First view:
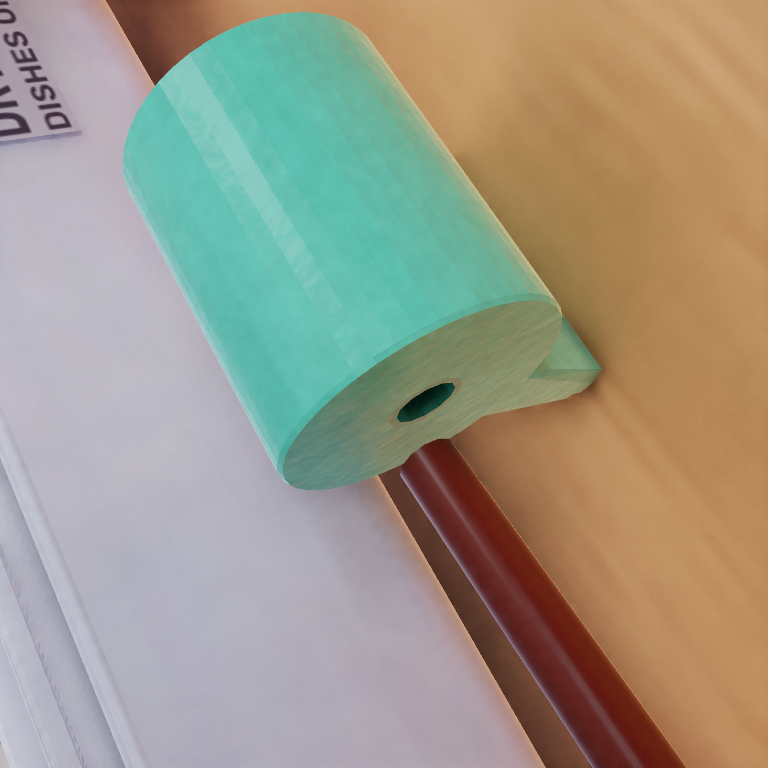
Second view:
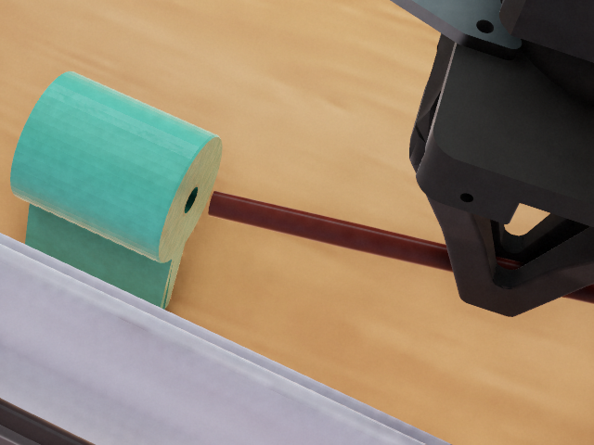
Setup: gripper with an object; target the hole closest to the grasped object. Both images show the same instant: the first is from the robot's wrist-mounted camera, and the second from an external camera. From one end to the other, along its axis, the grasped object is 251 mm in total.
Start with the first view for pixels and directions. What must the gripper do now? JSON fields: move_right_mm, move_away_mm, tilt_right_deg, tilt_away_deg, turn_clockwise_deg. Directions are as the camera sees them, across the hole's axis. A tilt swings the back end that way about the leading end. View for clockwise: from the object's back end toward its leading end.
{"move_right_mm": 3.1, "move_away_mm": 1.8, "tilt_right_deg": -3, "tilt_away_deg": 11, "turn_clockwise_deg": 0}
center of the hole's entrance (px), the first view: (425, 402)
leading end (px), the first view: (426, 459)
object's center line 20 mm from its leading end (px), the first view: (536, 617)
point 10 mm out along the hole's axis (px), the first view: (473, 479)
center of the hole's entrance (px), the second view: (191, 200)
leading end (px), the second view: (211, 203)
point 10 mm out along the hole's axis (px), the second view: (226, 216)
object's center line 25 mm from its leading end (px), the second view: (308, 225)
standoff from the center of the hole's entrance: 6 mm
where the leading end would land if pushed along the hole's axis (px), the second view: (190, 193)
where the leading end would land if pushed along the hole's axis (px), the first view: (399, 413)
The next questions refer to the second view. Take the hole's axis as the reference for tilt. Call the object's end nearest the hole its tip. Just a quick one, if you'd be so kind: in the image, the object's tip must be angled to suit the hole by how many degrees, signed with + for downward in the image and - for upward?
-11°
